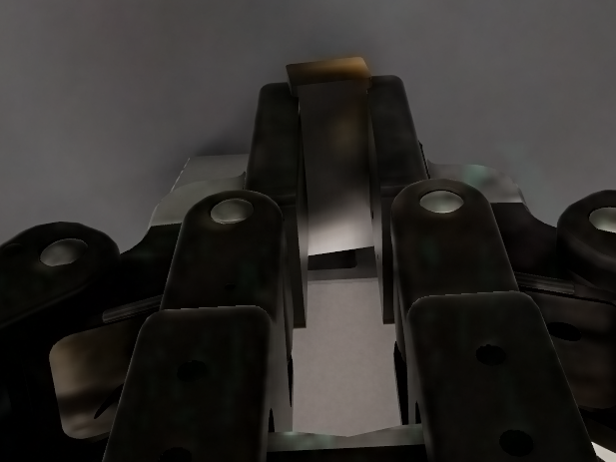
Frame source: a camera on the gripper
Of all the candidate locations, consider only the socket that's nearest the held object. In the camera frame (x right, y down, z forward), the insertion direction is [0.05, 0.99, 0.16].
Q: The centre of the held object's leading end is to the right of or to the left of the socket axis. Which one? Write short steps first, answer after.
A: Leading end at [336, 236], socket at [314, 256]
Gap along the axis ≈ 4.7 mm
Pushed straight in, it lands at [337, 261]
Its miss has a component of 23.2 px to the right
Scale that way ≈ 5.62 px/mm
Offset = 23.2 / 5.62 = 4.1 mm
=> Right

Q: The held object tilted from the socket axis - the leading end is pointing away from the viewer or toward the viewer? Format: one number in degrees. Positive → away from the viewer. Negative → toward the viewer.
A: 11

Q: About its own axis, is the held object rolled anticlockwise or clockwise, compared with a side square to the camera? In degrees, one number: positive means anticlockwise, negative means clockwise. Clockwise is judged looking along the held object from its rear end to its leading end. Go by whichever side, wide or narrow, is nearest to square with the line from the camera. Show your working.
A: Across its leading end, its midline runs from [299, 241] to [372, 231]
Square to the camera, that would run from [299, 238] to [373, 234]
So it's rolled about 8° anticlockwise
=> 8

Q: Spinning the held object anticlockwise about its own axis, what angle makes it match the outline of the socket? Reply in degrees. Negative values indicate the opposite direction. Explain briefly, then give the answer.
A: Across its leading end, its midline runs from [299, 241] to [372, 231]
Matched to the socket, that would run from [299, 238] to [373, 235]
So it's rolled about 10° anticlockwise
=> -10

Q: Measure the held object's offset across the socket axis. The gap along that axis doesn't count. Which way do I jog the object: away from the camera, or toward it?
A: away

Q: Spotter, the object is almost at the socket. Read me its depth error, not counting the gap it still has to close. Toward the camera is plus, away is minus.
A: +2.8 mm

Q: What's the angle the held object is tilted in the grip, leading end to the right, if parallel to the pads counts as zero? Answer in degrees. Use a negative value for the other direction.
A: 0

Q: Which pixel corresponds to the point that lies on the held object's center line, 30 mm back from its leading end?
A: [329, 80]

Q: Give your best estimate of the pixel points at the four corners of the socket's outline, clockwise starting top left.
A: [274, 245], [356, 241], [357, 268], [269, 272]

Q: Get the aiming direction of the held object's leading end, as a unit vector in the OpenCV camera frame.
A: [0.04, 0.94, 0.35]

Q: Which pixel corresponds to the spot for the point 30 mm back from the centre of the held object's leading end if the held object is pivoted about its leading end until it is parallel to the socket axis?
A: [327, 69]

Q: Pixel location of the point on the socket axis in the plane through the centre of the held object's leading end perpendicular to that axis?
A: [312, 231]

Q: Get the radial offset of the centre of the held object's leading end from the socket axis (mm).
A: 5.0 mm
